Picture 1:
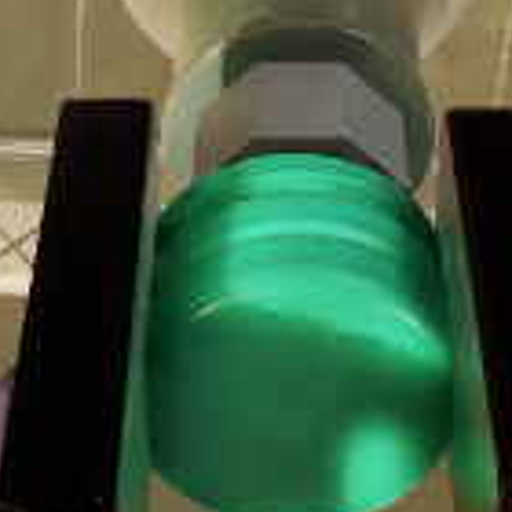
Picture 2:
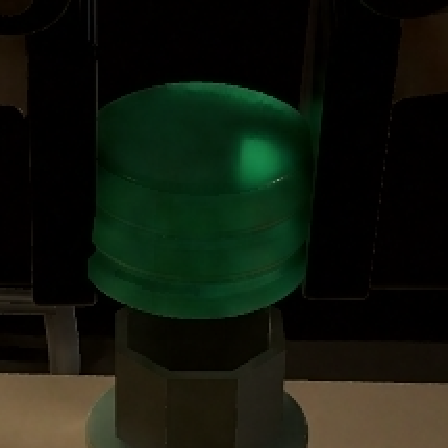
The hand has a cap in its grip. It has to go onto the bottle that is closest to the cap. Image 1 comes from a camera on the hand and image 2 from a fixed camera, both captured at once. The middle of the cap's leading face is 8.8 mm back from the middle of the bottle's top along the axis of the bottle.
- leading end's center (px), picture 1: (291, 278)
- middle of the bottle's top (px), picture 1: (299, 228)
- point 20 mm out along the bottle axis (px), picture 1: (301, 389)
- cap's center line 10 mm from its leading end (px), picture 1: (294, 363)
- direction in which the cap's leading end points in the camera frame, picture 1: [-0.05, -0.47, 0.88]
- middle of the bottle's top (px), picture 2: (198, 331)
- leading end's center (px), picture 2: (193, 256)
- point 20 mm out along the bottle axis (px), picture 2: (202, 175)
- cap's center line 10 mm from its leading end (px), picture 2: (197, 178)
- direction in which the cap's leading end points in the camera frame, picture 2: [0.04, 0.80, 0.60]
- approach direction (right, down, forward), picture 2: [0.06, 0.80, 0.59]
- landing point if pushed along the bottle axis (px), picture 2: (191, 323)
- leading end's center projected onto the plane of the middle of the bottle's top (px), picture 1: (291, 213)
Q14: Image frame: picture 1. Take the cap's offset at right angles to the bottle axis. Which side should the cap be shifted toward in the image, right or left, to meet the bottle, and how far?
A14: Right, 1 mm
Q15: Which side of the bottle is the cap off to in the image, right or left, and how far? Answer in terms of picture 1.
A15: Left, 1 mm
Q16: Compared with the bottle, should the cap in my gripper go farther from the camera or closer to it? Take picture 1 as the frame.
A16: It should go farther from the camera.
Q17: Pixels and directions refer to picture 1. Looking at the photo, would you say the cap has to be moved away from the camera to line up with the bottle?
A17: Yes
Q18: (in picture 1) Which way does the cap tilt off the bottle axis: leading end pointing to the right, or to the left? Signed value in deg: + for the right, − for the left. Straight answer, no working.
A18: -1.3
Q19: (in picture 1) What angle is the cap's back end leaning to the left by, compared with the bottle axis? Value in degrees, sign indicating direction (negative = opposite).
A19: -1.3
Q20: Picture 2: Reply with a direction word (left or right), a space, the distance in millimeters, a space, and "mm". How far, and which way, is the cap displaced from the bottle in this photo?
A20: left 1 mm
